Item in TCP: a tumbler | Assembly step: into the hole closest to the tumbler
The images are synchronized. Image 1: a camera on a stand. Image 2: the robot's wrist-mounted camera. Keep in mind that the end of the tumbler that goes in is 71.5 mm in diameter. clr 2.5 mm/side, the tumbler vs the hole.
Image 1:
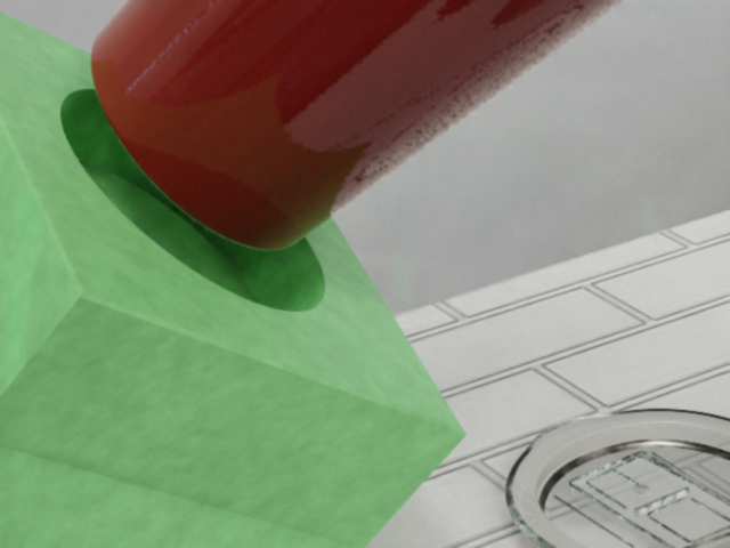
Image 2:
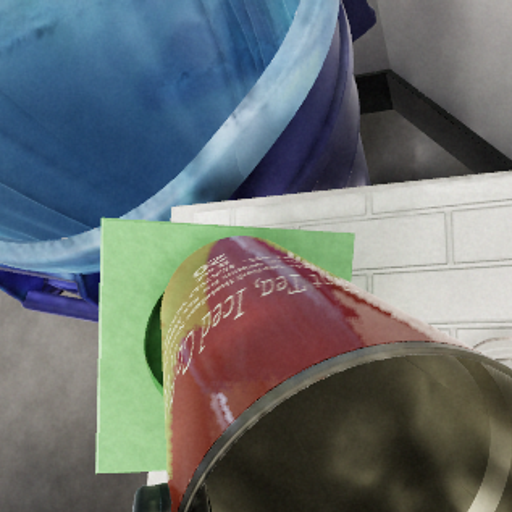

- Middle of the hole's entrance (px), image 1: (196, 197)
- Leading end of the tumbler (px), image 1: (199, 137)
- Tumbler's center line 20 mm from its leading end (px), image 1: (254, 86)
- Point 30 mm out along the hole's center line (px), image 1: (272, 102)
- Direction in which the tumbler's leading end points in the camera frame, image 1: [-0.69, 0.57, 0.43]
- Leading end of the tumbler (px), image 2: (238, 311)
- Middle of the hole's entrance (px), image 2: (228, 344)
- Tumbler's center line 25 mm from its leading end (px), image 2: (251, 332)
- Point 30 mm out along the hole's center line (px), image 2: (241, 358)
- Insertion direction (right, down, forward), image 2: [-0.21, -0.14, 0.97]
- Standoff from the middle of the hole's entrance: 7.3 mm
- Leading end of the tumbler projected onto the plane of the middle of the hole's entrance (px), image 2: (235, 309)
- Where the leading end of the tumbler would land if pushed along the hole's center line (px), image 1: (181, 159)
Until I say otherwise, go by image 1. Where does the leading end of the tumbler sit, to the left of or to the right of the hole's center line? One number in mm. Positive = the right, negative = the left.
-8.5
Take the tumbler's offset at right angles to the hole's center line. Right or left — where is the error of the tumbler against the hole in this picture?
Left
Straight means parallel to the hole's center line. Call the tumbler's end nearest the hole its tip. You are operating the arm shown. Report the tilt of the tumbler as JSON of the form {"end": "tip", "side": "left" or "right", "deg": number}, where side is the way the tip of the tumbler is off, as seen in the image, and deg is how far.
{"end": "tip", "side": "left", "deg": 8}
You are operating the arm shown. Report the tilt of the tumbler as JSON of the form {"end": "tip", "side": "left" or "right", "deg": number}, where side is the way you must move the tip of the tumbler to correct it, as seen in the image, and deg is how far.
{"end": "tip", "side": "right", "deg": 8}
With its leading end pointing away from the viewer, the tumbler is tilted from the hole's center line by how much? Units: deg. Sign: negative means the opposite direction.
8
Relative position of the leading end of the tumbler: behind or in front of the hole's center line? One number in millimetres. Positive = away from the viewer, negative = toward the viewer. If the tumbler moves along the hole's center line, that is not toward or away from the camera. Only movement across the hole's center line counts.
14.2
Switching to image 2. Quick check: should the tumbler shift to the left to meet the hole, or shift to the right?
It should shift to the left.
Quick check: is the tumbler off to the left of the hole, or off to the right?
It's off to the right.
